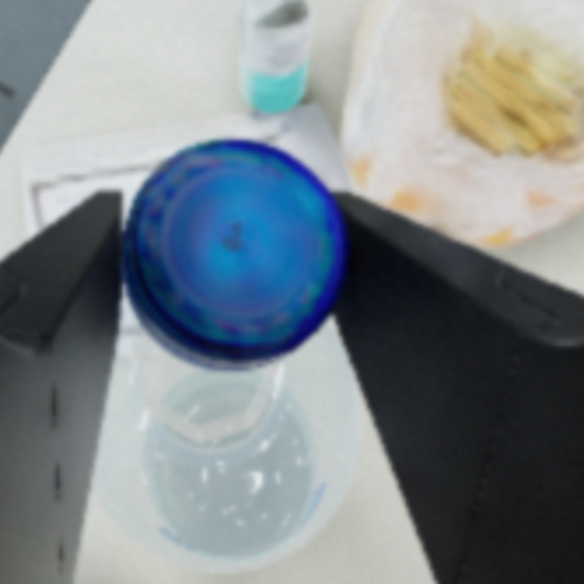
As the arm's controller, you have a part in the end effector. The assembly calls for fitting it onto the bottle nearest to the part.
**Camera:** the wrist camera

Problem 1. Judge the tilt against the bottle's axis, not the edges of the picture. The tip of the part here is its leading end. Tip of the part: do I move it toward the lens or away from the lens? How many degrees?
Toward the lens, 10°
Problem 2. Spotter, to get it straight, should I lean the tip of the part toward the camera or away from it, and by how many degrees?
Toward the camera, 10°
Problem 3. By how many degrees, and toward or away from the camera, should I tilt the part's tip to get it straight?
10 degrees, toward the camera.
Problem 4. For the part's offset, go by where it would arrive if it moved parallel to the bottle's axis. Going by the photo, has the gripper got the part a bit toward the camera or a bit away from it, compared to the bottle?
A bit away from the camera, 6.9 mm.
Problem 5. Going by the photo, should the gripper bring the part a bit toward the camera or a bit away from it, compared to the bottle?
A bit toward the camera, 6.9 mm.
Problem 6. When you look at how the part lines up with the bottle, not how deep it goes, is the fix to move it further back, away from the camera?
No
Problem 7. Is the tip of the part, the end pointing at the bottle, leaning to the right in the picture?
No
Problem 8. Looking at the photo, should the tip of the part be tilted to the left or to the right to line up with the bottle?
To the right.
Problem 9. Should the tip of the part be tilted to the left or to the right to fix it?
The tip should be tilted to the right.
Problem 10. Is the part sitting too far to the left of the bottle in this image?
No
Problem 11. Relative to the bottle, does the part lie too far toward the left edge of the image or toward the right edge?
It lies too far toward the right edge.
